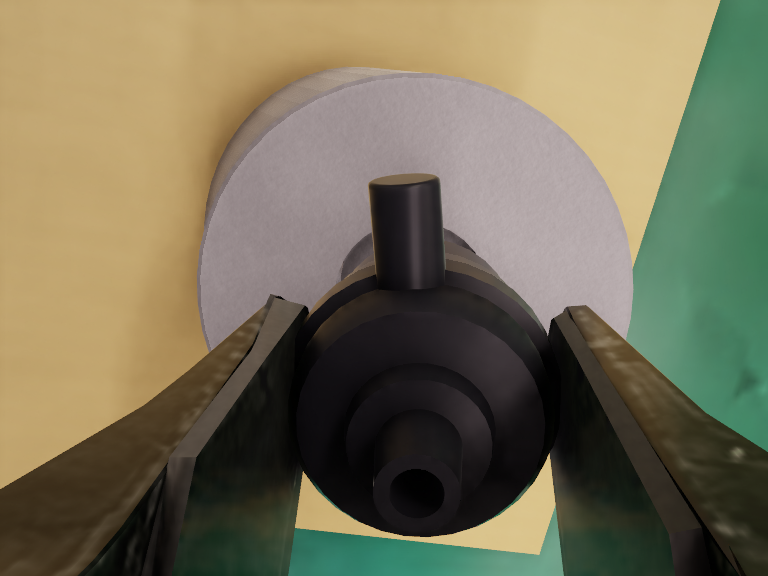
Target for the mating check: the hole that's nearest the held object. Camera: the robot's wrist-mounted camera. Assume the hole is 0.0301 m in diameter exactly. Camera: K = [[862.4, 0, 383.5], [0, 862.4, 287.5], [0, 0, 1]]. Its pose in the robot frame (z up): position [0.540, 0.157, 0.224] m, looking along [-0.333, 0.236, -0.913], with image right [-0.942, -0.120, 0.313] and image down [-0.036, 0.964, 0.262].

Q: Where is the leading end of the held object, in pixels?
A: (424, 326)
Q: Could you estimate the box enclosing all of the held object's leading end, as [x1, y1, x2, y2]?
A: [334, 238, 514, 408]
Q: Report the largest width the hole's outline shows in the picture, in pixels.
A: 155 px
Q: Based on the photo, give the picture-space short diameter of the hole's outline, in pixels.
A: 149 px
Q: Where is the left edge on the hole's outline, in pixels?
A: (334, 296)
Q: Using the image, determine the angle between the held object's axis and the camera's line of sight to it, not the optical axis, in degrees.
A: 20 degrees
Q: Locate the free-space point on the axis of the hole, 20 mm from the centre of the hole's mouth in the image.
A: (409, 326)
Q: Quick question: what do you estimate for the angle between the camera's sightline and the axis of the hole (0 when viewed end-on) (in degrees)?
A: 14 degrees
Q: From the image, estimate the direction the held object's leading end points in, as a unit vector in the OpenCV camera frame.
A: [0.06, -0.30, 0.95]
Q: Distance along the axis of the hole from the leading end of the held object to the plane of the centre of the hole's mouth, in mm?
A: Hard to tell from nearly end-on: roughly 23 to 41 mm. A look from the side would settle it.
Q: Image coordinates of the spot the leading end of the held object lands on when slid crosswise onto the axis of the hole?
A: (407, 347)
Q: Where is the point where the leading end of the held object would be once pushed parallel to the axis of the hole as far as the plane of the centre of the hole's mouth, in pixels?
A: (425, 279)
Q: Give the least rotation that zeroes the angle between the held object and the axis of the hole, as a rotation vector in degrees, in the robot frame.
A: [3, 0, -1]
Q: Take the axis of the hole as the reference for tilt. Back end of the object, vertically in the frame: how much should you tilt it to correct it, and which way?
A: 4°, up
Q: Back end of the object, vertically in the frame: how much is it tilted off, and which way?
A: 4°, down
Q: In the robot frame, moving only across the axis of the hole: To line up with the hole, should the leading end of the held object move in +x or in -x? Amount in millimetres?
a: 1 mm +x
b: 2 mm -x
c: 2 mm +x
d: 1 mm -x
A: c
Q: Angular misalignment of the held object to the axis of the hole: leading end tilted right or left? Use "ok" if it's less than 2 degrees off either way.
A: ok
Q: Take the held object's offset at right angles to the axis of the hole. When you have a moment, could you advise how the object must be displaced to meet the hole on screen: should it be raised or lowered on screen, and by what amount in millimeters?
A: Lowered, 4 mm
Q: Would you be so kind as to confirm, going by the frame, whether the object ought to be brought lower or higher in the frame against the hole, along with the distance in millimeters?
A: Lower, 4 mm
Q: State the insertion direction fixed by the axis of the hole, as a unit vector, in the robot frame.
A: [-0.37, -0.01, -0.93]
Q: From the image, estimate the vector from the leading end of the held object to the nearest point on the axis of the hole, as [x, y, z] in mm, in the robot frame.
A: [2.0, 3.9, -0.8]
